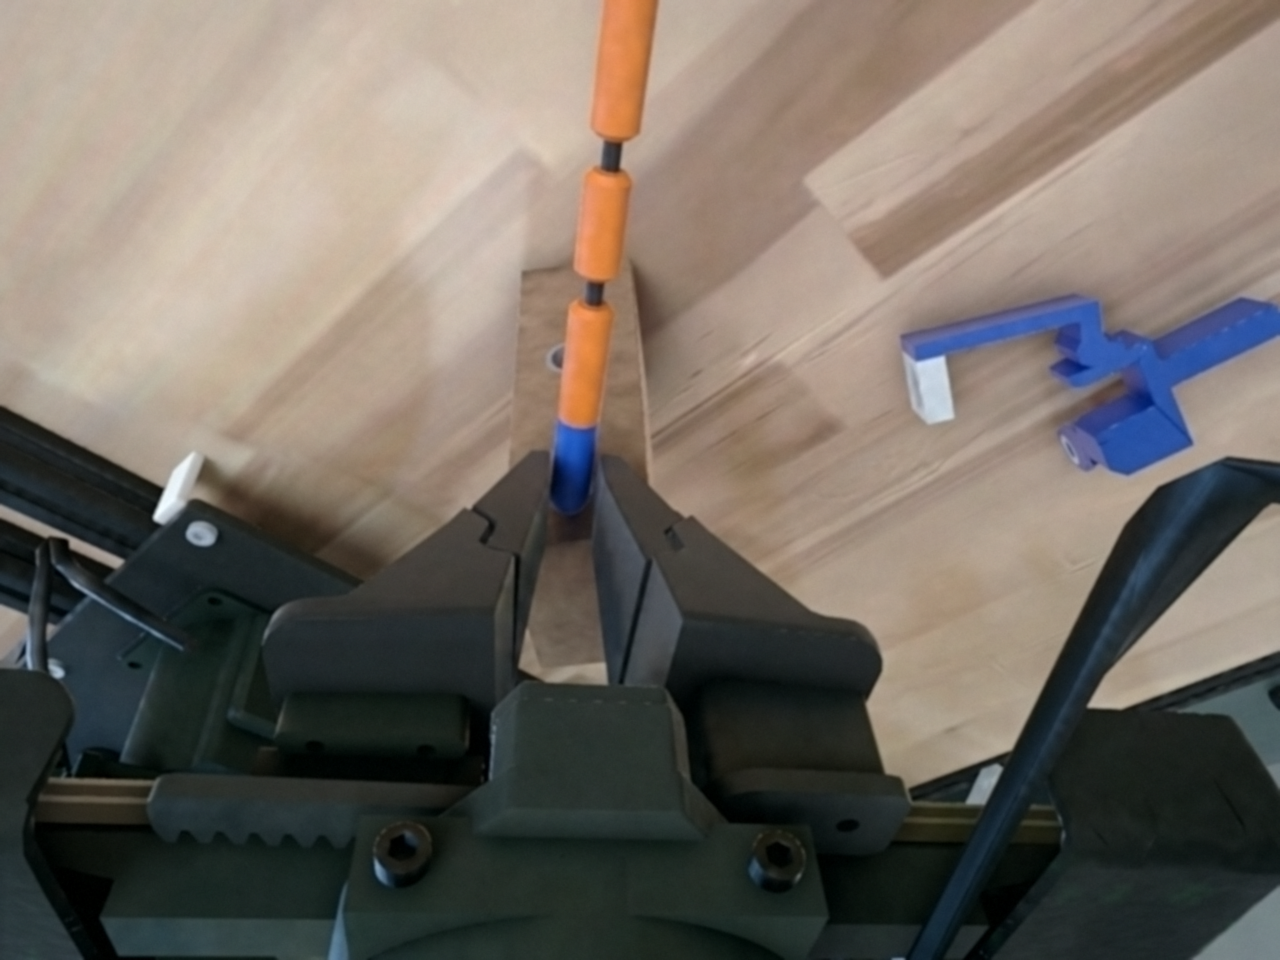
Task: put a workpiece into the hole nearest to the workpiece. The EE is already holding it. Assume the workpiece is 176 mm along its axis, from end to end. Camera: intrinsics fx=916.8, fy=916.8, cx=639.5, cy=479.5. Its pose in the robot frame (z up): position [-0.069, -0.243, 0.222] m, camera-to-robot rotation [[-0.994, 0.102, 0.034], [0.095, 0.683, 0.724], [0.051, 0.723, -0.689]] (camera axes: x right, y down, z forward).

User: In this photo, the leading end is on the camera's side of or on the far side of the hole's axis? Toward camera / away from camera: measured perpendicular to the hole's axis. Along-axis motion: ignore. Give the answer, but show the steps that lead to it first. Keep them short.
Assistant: Leading end at [567, 510], hole at [570, 489]
Gap along the axis ≈ 1.2 mm
Pushed straight in, it lands at [568, 513]
Its miss has a component of 23.3 px towards the camera
Scale that way ≈ 3.43 px/mm
Offset = 23.3 / 3.43 = 6.8 mm
=> Camera's side
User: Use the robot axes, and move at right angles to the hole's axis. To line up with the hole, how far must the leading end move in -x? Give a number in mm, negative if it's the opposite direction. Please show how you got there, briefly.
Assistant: Move right ≈ 1.6 mm, along [-0.99, 0.00, -0.17]
Move away from the camera ≈ 6.8 mm, along [0.17, 0.00, -0.99]
x: 1.6 × -0.99 + 6.8 × 0.17 = -0.4 mm
=> 0.4
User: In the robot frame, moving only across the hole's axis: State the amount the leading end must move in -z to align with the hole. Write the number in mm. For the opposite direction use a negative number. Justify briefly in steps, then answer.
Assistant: Move right ≈ 1.6 mm, along [-0.99, 0.00, -0.17]
Move away from the camera ≈ 6.8 mm, along [0.17, 0.00, -0.99]
z: 1.6 × -0.17 + 6.8 × -0.99 = -7.0 mm
=> 7.0
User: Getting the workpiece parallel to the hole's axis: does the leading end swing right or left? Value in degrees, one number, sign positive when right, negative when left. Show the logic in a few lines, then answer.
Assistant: Leading end at [567, 510]
50 mm back along its center line: [594, 294]
If it were straight, that would be at [522, 316]
The difference has a component of 75.9 px right
At about 5.77 px/mm, that's 75.9 / 5.77 = 13.2 mm
Its tail end leans asin(13.2 / 50) = 15° that way, so its leading end points left
=> 15
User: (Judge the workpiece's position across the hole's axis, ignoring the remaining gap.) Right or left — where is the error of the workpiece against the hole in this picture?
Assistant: Left
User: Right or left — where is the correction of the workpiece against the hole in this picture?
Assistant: Right
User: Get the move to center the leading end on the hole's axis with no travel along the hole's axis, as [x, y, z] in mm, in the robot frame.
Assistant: [-0.5, 0.0, -7.0]
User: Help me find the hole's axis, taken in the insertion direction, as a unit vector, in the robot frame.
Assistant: [0.00, 1.00, 0.00]
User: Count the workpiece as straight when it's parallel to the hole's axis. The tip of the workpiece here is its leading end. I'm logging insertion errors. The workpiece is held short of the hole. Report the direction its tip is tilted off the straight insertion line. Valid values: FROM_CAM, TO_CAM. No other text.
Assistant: TO_CAM
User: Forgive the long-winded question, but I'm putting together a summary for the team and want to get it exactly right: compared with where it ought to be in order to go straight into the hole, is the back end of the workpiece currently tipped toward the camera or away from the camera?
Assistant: Away
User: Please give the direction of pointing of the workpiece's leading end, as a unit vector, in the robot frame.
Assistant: [0.24, 0.96, 0.14]
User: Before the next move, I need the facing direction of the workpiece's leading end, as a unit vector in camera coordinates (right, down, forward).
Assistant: [-0.14, 0.78, 0.61]
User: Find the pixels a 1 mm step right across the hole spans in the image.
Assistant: 4.6
